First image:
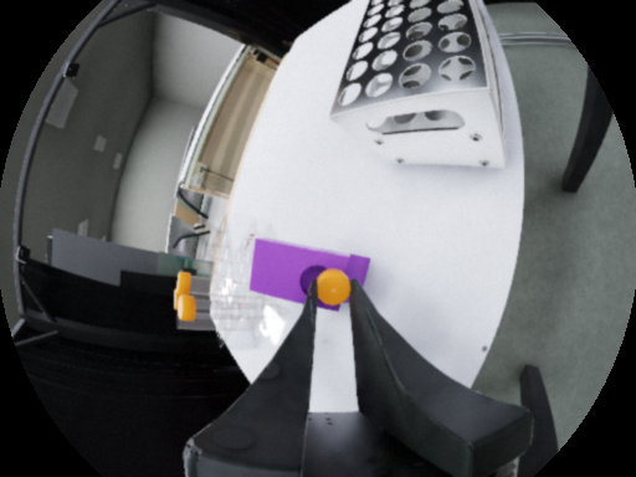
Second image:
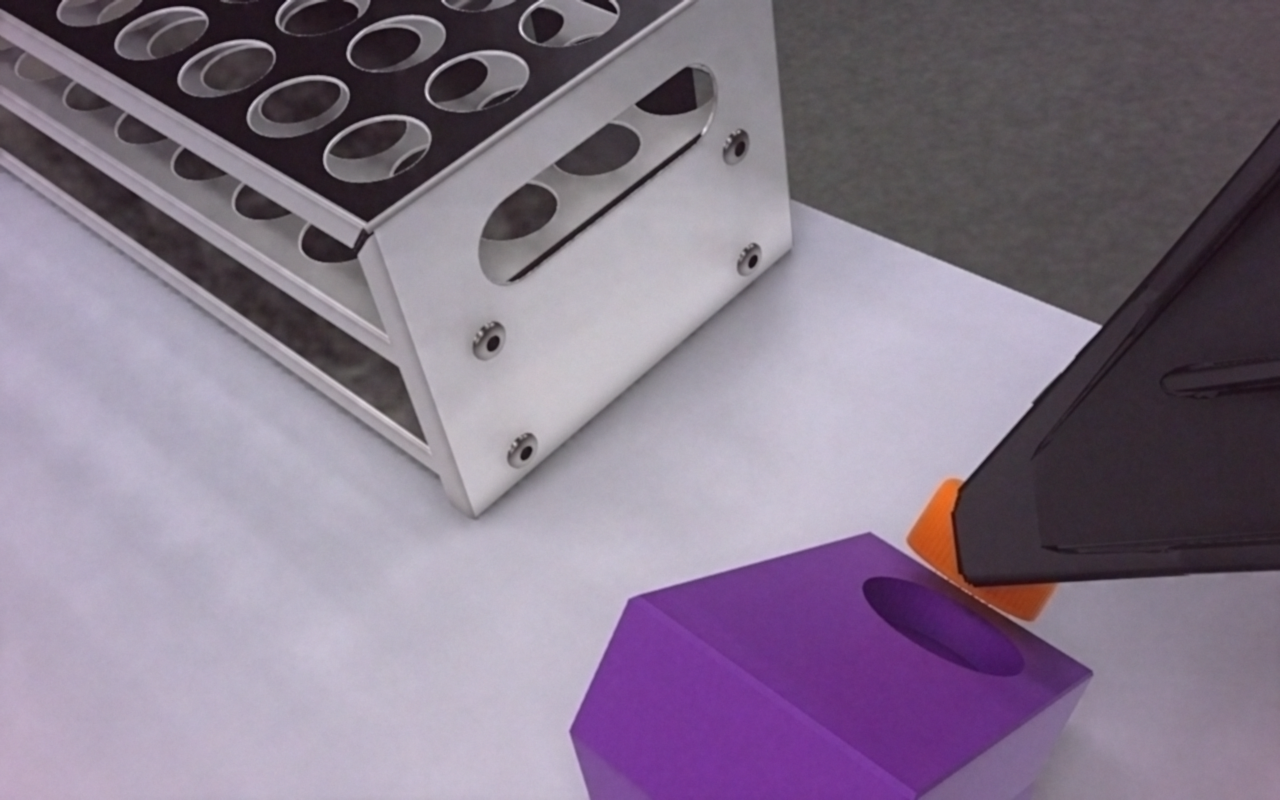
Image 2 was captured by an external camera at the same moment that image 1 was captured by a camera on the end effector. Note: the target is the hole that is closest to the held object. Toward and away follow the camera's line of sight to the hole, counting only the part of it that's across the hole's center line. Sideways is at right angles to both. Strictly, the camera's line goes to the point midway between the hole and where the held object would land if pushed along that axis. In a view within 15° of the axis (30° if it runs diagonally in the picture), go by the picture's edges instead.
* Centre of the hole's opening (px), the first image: (317, 282)
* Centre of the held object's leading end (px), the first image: (332, 284)
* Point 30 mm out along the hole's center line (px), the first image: (308, 295)
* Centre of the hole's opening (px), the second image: (943, 624)
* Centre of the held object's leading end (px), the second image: (969, 579)
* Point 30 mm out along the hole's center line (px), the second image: (1045, 430)
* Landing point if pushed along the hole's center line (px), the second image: (956, 604)
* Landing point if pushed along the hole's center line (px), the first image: (333, 282)
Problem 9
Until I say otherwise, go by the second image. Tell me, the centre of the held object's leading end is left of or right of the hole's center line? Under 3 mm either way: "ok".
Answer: ok
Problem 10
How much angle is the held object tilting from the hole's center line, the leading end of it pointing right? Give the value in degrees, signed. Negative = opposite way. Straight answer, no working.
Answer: -5
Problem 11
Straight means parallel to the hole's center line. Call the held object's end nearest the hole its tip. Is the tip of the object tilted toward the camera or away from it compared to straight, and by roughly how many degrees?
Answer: Toward the camera, 8°
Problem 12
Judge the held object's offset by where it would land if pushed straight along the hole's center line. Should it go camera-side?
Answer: Yes.
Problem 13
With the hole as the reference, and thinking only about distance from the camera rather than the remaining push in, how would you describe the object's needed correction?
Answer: Closer to the camera
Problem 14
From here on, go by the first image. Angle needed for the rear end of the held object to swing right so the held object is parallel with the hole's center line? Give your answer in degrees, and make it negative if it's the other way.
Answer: -10
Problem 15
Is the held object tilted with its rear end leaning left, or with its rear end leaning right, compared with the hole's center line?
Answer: Right
